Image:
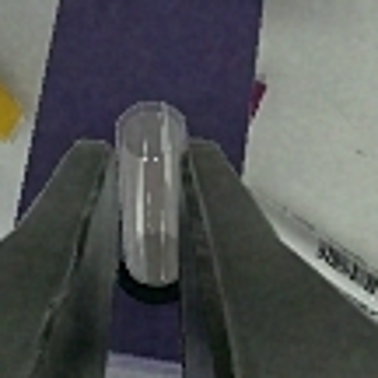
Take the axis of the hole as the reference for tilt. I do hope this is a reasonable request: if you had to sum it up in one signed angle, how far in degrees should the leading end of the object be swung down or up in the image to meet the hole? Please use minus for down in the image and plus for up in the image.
+16°
